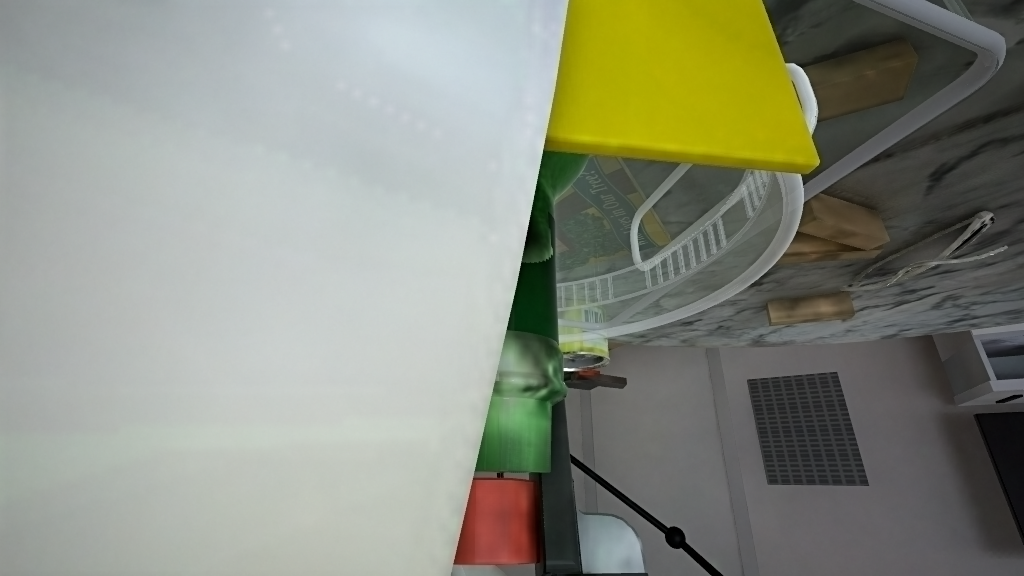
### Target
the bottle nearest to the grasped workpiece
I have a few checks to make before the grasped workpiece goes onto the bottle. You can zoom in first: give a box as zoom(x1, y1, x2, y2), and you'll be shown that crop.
zoom(350, 336, 590, 576)
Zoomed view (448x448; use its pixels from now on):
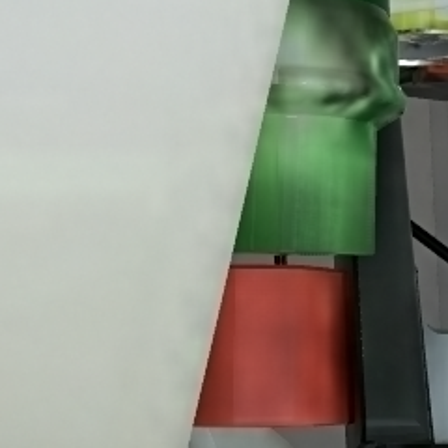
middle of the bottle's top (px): (279, 254)
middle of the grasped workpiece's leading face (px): (255, 276)
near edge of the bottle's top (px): (281, 253)
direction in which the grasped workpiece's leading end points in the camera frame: [-0.01, -0.87, 0.49]
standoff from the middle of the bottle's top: 2.2 mm
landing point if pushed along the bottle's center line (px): (255, 255)

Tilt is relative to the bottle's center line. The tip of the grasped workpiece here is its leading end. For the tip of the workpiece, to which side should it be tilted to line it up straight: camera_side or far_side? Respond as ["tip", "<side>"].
["tip", "camera_side"]

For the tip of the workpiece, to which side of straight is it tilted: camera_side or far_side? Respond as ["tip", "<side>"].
["tip", "far_side"]

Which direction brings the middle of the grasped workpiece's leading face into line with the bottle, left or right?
right

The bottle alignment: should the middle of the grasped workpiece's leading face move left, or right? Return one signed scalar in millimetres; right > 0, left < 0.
2.7

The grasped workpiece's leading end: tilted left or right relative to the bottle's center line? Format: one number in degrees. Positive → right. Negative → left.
-0.5
